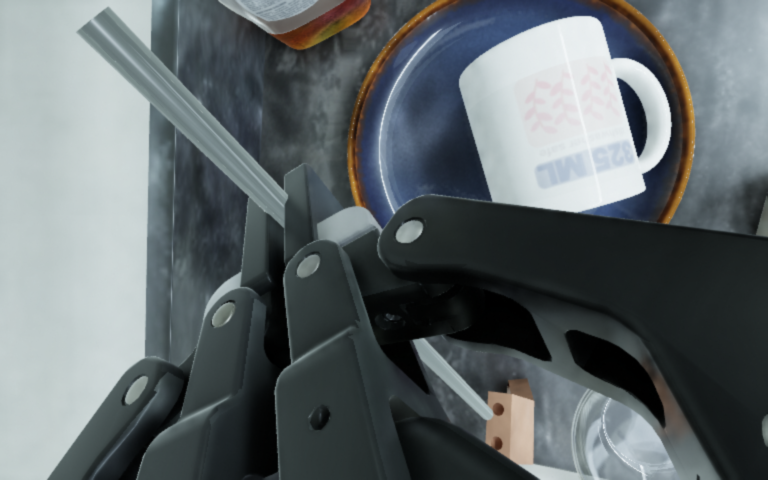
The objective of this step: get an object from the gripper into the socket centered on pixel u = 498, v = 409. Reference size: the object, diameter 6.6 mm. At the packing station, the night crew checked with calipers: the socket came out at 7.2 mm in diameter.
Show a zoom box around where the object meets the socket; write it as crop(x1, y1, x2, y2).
crop(440, 370, 540, 470)
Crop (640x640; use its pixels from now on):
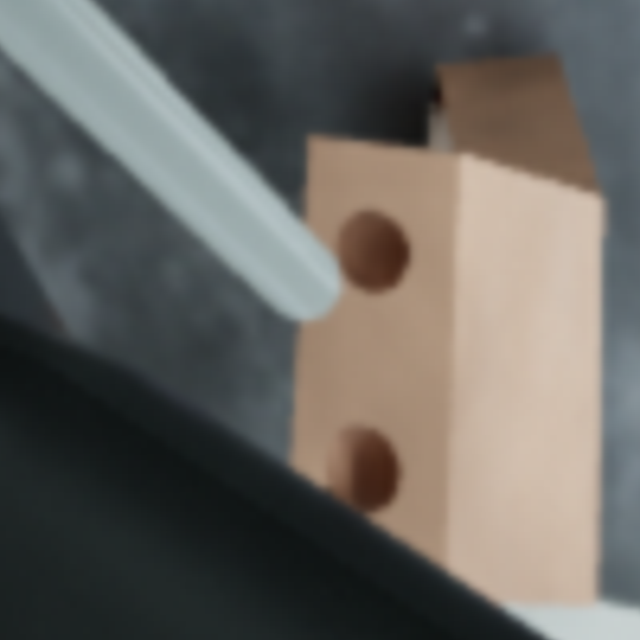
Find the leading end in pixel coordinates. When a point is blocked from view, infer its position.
[302, 279]
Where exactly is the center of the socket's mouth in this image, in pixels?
[372, 251]
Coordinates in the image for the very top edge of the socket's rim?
[376, 210]
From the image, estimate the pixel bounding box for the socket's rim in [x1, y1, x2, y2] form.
[336, 210, 409, 293]
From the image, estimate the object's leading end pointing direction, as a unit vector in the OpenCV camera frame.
[0.46, 0.58, 0.68]
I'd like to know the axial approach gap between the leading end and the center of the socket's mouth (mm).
27.2 mm
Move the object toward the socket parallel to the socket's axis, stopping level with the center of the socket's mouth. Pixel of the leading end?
[432, 307]
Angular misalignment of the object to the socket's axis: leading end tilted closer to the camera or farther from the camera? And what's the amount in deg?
Farther, 8°
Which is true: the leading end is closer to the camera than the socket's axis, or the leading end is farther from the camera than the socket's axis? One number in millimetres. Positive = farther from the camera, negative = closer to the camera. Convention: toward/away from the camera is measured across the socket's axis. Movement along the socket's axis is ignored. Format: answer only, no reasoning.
-6.3
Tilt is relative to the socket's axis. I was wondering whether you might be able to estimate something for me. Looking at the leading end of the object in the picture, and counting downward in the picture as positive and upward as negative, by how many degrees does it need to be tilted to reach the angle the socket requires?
-12°
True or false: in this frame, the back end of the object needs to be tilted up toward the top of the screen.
False
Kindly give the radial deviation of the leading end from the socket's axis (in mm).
7.3 mm
